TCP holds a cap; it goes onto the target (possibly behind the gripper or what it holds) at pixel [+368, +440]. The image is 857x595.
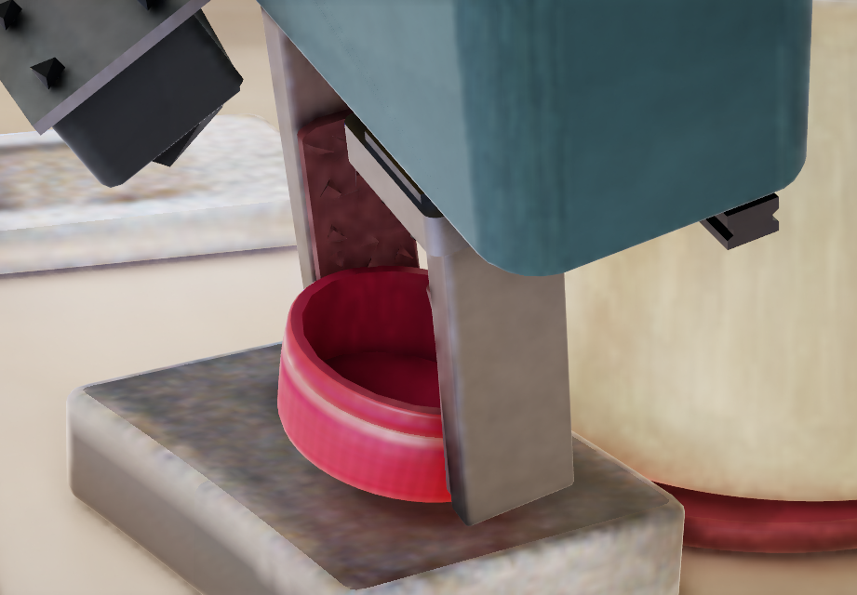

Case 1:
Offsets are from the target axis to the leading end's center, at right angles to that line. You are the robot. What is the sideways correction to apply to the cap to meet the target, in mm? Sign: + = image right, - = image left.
-5 mm

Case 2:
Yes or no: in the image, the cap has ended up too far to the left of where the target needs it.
No

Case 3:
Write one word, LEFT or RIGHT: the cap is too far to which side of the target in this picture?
RIGHT

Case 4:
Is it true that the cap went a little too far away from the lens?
No

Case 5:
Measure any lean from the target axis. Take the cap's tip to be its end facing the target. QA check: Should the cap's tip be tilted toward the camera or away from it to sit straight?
The tip should be tilted 10° toward the camera.

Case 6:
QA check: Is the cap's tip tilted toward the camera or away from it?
The tip is tilted 10° away from the camera.

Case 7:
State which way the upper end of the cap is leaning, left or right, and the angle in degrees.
Right, 9 degrees
